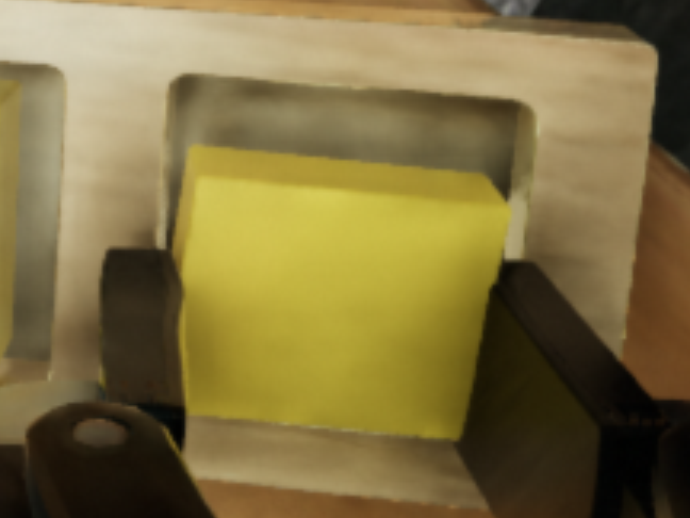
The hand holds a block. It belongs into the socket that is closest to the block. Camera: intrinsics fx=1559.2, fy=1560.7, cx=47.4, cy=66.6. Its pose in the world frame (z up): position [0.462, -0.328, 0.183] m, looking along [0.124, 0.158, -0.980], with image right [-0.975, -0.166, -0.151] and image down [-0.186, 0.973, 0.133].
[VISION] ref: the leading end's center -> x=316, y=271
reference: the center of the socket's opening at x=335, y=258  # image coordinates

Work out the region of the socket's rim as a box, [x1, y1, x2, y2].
[144, 71, 538, 446]
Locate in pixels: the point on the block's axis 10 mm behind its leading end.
x=332, y=310
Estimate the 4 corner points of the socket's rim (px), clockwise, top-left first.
x=168, y=71, x=538, y=100, x=502, y=446, x=144, y=407
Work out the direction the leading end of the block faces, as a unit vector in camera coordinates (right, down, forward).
[0.00, -0.27, 0.96]
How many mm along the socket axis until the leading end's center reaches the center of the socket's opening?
Unclear when looking along the axis: about 0 to 17 mm. A side view would settle it.
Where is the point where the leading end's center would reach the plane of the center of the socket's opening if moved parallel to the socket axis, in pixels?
x=315, y=262
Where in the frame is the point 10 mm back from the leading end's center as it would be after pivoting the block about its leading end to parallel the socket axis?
x=317, y=297
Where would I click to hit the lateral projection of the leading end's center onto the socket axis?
x=336, y=267
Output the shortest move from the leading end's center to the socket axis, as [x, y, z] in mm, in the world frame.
[-2.0, -0.9, 0.0]
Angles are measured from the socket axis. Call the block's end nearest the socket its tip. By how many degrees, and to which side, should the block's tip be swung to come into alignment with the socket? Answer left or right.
8 degrees, right
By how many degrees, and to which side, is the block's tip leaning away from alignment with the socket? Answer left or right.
8 degrees, left
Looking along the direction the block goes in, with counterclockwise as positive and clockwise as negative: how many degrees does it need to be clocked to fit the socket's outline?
3°
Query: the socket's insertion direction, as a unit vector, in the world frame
[0.00, 0.00, -1.00]
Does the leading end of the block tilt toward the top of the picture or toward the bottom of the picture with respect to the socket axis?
Up
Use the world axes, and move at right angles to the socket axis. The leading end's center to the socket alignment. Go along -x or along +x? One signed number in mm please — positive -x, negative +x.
2.0
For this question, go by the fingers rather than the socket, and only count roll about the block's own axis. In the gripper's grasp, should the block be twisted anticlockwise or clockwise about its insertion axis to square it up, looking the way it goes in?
Anticlockwise
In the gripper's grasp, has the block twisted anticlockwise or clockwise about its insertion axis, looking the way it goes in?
Clockwise
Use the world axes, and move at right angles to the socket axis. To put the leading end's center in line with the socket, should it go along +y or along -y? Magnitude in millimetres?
-y, 0.9 mm
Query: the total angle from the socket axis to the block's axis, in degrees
11 degrees
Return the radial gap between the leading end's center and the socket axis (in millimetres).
2.2 mm
